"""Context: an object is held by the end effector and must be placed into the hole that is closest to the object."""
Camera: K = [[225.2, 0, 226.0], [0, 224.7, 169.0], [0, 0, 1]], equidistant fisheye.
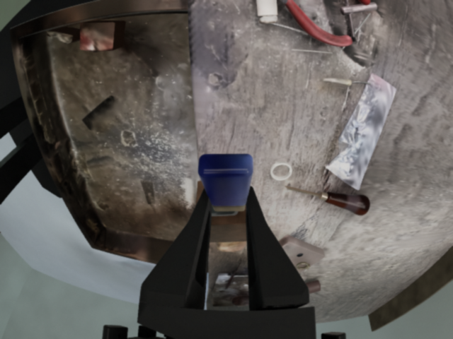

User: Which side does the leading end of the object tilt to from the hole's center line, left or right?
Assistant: left
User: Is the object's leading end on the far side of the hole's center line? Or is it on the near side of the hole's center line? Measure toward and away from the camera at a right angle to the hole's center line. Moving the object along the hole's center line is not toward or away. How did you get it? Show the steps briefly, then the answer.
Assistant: Leading end at (229, 204), hole at (219, 207)
Gap along the axis ≈ 4.9 mm
Pushed straight in, it lands at (230, 207)
Its miss has a component of 3.0 px to the near side
Scale that way ≈ 1.15 px/mm
Offset = 3.0 / 1.15 = 2.6 mm
Final answer: near side
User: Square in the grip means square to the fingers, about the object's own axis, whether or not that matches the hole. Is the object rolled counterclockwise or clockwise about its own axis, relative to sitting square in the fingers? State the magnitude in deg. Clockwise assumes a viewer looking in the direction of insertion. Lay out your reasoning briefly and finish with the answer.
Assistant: Across its leading end, its midline runs from (214, 204) to (244, 204)
Square in the fingers, that would run from (214, 204) to (244, 205)
So it's rolled about 1° counterclockwise
Final answer: counterclockwise, 1°
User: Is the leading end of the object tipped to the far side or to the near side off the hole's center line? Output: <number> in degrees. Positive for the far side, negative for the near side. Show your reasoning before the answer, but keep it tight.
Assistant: Leading end at (229, 204)
50 mm back along its center line: (228, 184)
If it were straight, that would be at (220, 167)
The difference has a component of 17.3 px to the near side
At about 1.48 px/mm, that's 17.3 / 1.48 = 11.7 mm
Its rear end leans asin(11.7 / 50) = 14° that way, so its leading end points to the far side
Final answer: 14
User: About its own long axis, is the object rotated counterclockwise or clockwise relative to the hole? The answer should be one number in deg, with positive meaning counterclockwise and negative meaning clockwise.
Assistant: -1
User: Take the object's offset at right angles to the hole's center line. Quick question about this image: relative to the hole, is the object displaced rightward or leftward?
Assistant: It's displaced rightward.
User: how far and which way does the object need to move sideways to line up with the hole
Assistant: 8.1 mm left
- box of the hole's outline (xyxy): [203, 200, 235, 215]
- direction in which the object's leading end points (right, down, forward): [0.02, 0.38, 0.93]
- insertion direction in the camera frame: [0.11, 0.57, 0.82]
